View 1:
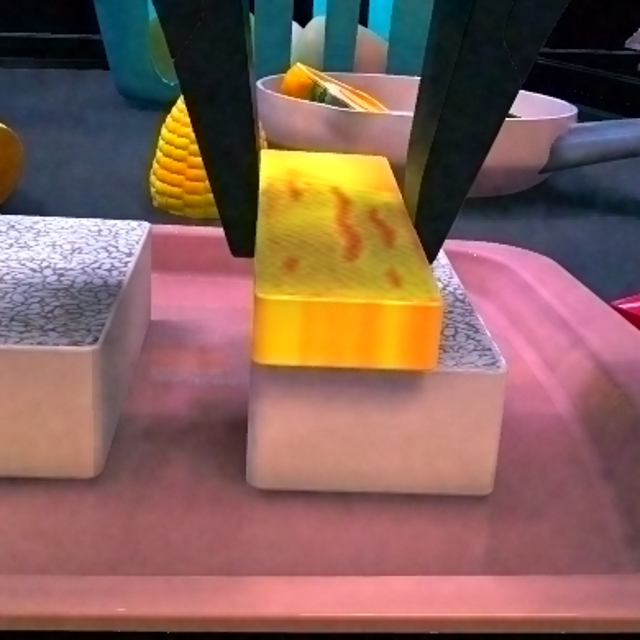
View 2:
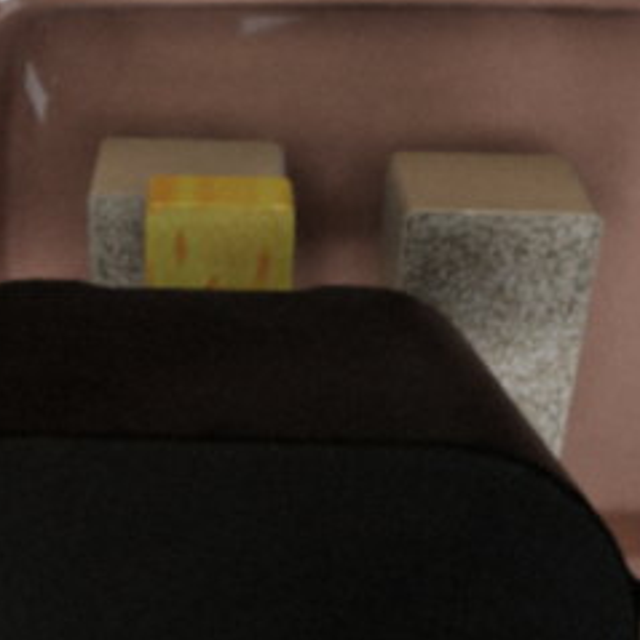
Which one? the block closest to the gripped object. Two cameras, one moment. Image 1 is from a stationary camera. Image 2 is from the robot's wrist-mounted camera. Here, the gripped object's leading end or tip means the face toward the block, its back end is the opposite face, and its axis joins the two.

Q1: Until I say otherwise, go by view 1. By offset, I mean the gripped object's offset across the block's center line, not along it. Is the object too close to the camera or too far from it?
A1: Too close

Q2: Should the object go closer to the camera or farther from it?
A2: Farther

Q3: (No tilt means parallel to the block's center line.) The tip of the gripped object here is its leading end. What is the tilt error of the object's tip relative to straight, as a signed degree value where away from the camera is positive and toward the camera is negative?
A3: +3°

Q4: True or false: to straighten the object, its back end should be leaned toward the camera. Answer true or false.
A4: false

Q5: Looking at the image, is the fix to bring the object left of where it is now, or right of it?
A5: The fix is to bring it right.
